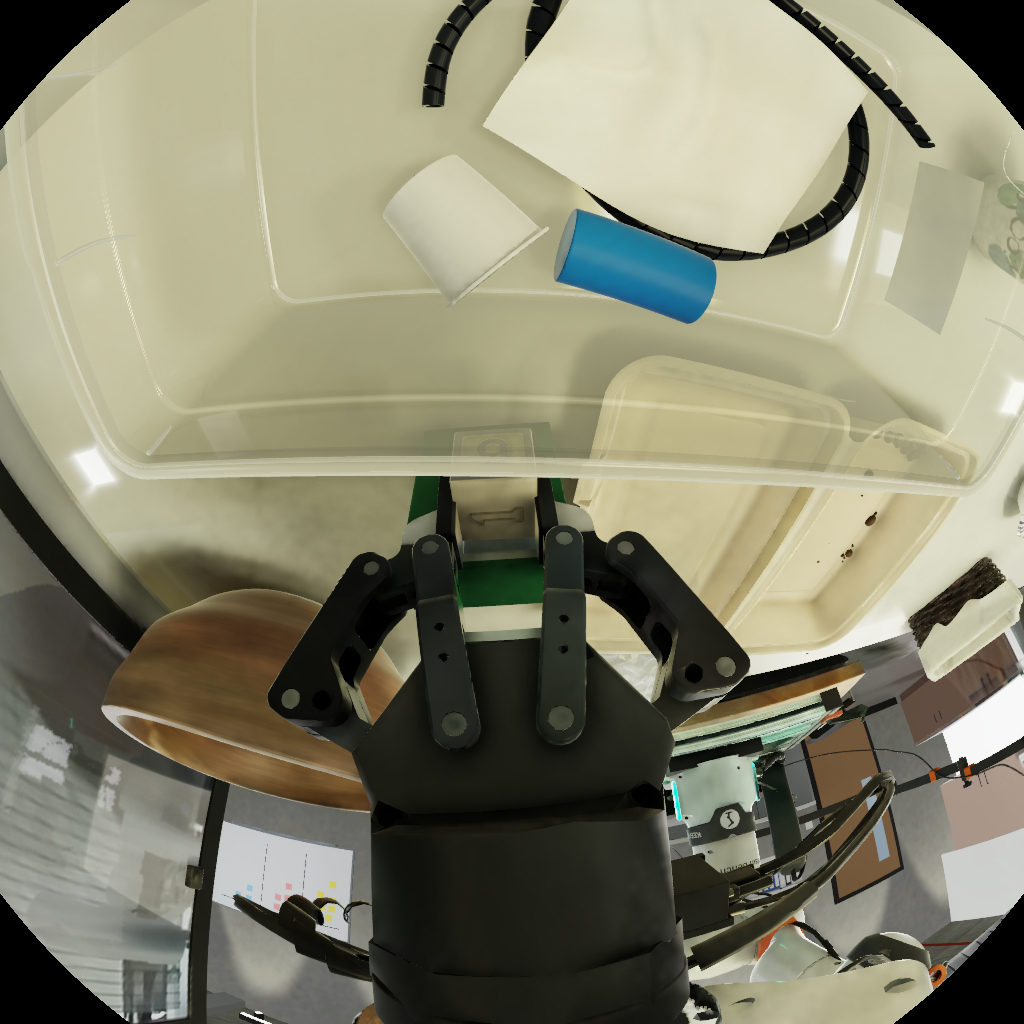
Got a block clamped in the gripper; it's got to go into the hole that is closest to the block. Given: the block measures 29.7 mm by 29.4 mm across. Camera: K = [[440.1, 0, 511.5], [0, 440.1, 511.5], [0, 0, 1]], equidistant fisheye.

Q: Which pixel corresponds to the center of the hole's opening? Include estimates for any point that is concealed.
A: [497, 521]

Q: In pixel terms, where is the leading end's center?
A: [497, 512]

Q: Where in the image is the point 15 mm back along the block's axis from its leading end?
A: [495, 484]

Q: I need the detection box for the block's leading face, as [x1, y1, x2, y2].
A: [460, 485, 537, 542]

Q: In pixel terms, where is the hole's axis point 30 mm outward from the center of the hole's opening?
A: [492, 462]

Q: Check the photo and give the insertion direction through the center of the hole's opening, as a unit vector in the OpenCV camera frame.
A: [0.05, 0.72, 0.70]

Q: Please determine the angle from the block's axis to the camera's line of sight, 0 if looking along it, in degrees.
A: 45 degrees

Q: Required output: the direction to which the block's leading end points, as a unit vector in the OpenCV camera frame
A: [0.04, 0.71, 0.70]

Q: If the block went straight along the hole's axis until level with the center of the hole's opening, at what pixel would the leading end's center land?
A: [498, 517]

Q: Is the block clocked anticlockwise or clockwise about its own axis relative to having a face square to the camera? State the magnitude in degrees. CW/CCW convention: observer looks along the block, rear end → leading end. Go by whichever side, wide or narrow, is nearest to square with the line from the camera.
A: clockwise, 2 degrees

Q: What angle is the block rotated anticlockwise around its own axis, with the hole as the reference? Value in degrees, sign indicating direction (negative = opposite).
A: 0

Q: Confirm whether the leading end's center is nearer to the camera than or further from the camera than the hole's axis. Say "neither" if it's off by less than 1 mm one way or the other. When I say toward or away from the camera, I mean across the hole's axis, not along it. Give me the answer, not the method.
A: further
